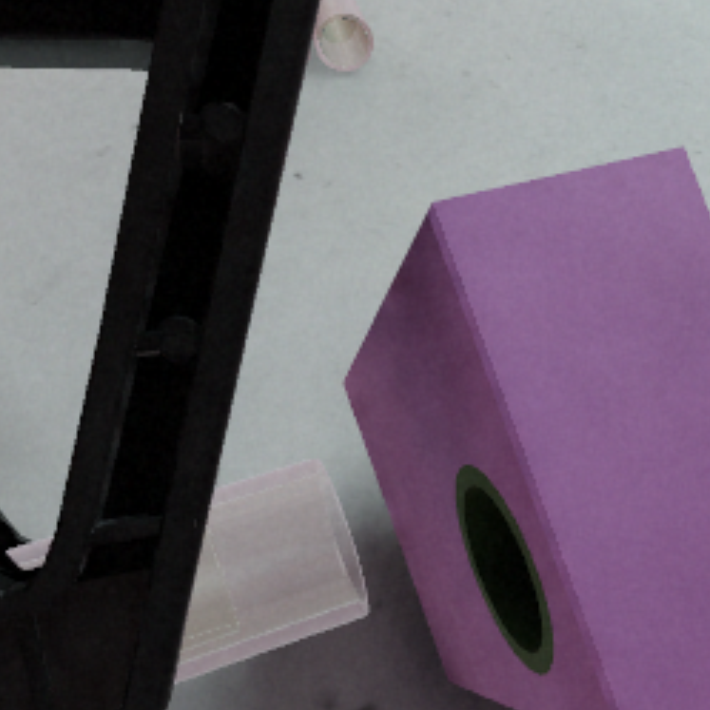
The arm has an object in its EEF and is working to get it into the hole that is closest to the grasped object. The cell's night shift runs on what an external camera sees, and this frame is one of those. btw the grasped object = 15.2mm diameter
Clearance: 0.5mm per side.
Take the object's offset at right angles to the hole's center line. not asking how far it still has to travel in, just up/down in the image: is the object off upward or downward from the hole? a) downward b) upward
b

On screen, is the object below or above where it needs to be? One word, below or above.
above

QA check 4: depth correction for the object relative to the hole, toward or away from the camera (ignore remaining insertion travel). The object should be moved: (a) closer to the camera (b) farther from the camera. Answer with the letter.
a
